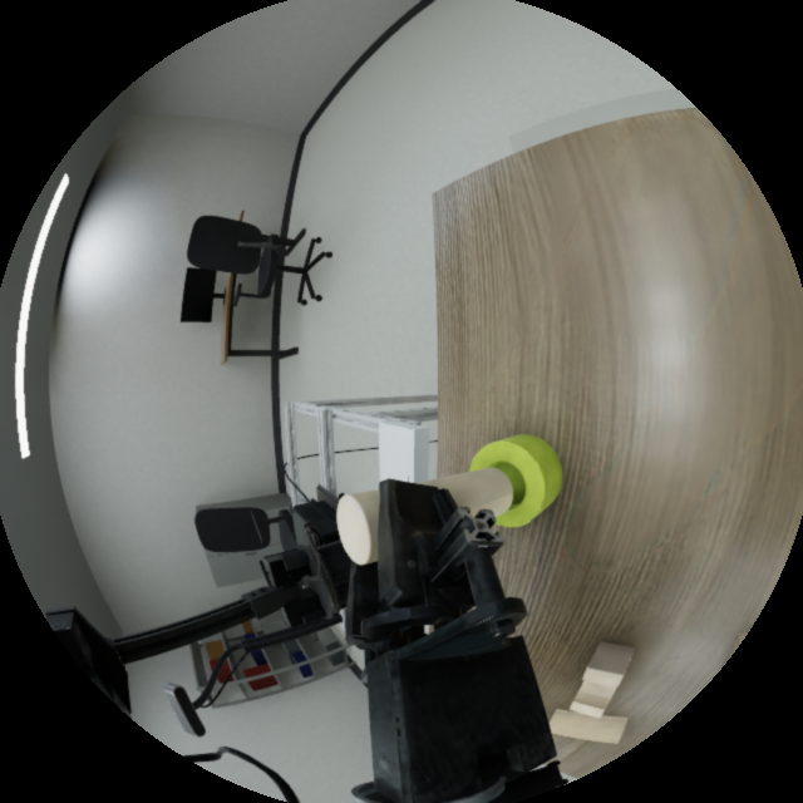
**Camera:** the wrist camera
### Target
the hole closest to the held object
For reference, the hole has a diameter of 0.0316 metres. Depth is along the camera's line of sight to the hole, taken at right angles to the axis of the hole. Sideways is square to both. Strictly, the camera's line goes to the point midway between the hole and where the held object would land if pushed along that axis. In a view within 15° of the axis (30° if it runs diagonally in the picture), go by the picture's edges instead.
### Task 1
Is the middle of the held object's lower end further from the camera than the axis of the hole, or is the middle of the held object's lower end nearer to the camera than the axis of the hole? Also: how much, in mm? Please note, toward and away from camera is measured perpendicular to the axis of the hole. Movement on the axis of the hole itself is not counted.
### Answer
Further, 0.4 mm
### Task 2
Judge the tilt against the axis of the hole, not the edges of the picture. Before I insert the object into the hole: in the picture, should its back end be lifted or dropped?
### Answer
Dropped
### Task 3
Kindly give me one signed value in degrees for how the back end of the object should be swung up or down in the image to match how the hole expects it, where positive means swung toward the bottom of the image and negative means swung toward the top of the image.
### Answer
+5°
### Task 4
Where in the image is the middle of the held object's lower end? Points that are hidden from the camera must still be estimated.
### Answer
x=493, y=491
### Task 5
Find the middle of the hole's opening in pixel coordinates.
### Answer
x=503, y=486
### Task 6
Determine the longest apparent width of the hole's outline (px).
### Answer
50 px
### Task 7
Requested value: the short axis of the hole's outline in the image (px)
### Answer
42 px
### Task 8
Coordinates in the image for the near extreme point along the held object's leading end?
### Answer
x=511, y=481
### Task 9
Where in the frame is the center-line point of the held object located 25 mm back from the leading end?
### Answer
x=464, y=500
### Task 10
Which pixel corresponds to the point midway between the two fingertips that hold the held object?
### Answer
x=394, y=516
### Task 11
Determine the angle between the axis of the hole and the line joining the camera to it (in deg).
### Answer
36 degrees
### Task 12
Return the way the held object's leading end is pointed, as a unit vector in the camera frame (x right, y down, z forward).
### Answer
[0.81, 0.02, 0.59]
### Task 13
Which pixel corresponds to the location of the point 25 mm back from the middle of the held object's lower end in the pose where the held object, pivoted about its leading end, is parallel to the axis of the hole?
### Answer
x=466, y=504
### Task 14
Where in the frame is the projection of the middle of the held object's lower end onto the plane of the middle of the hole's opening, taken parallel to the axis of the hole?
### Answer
x=502, y=486
